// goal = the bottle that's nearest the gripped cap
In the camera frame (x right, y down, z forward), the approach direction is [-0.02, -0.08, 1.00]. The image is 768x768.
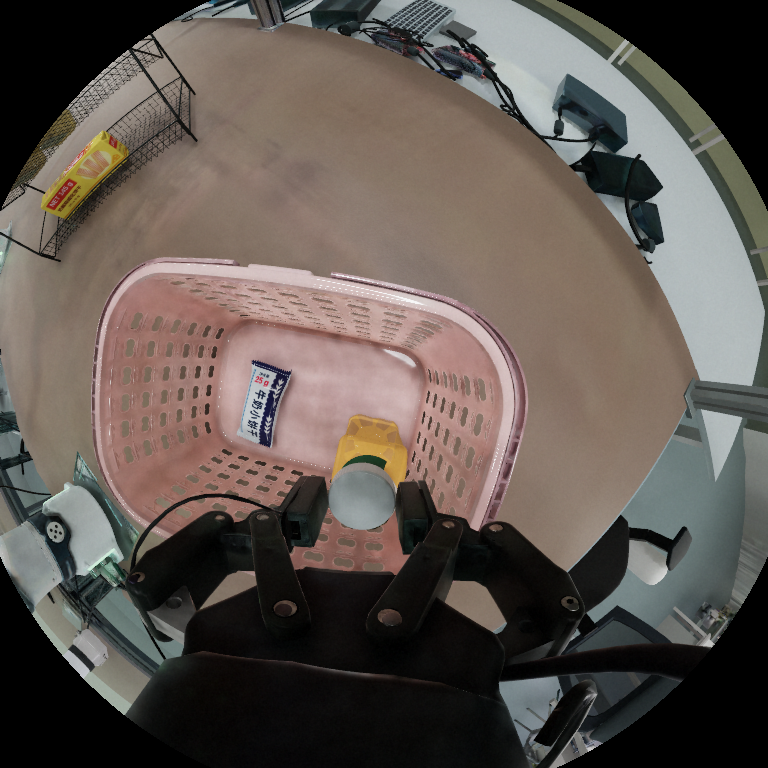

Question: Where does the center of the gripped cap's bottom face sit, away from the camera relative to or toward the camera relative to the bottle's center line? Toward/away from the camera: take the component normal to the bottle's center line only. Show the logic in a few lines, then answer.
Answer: Leading end at (362, 492), bottle at (366, 508)
Gap along the axis ≈ 3.2 mm
Pushed straight on, it lands at (362, 490)
Its miss has a component of 17.2 px toward the camera
Scale that way ≈ 1.42 px/mm
Offset = 17.2 / 1.42 = 12.1 mm
=> toward
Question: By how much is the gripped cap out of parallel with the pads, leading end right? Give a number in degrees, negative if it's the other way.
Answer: 0
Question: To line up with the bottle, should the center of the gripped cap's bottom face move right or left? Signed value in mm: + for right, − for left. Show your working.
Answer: Leading end at (362, 492), bottle at (366, 508)
Gap along the axis ≈ 3.2 mm
Pushed straight on, it lands at (362, 490)
Its miss has a component of 4.9 px left
Scale that way ≈ 1.64 px/mm
Offset = 4.9 / 1.64 = 3.0 mm
=> +3.0
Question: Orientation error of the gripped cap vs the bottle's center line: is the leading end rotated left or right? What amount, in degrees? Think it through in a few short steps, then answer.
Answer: Leading end at (362, 492)
10 mm back along its center line: (361, 500)
If it were straight, that would be at (361, 500)
The difference has a component of 0.2 px left
At about 1.79 px/mm, that's 0.2 / 1.79 = 0.1 mm
Its back end leans asin(0.1 / 10) = 1° that way, so its leading end points right
=> 1 deg right
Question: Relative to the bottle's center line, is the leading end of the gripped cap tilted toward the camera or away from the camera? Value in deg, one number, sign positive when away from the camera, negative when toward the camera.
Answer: +2
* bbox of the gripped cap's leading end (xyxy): [330, 462, 395, 520]
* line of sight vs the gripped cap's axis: 24 deg
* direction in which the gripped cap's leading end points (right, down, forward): [-0.02, -0.05, 1.00]
